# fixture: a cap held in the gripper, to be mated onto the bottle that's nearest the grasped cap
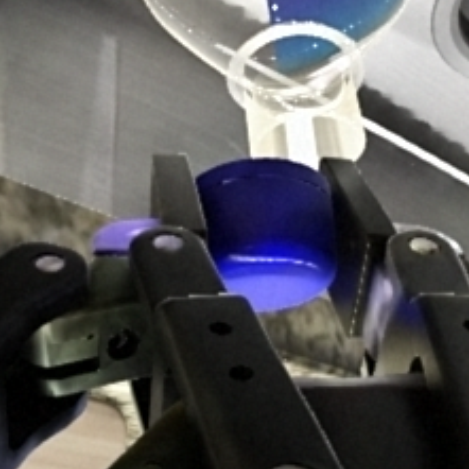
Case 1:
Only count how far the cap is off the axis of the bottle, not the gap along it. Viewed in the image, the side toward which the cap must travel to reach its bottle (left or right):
Right
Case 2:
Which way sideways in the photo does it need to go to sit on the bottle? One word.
right
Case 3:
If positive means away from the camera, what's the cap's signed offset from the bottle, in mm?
-6.3 mm
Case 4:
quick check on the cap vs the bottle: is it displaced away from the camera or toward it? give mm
toward the camera, 6.3 mm
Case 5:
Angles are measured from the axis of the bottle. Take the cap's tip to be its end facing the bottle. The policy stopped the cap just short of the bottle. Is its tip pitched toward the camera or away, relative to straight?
Its tip is pitched toward the camera.
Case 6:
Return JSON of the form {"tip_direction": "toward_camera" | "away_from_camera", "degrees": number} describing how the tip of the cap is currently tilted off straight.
{"tip_direction": "toward_camera", "degrees": 4.0}
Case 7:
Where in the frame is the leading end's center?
[256, 196]
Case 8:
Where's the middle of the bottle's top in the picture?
[308, 147]
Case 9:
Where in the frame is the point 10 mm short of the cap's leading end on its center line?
[260, 241]
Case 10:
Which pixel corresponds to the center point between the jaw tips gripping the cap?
[247, 199]
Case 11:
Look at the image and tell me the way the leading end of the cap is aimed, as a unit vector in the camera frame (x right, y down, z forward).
[0.02, -0.89, 0.45]
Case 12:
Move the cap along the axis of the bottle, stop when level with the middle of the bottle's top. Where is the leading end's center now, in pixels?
[249, 136]
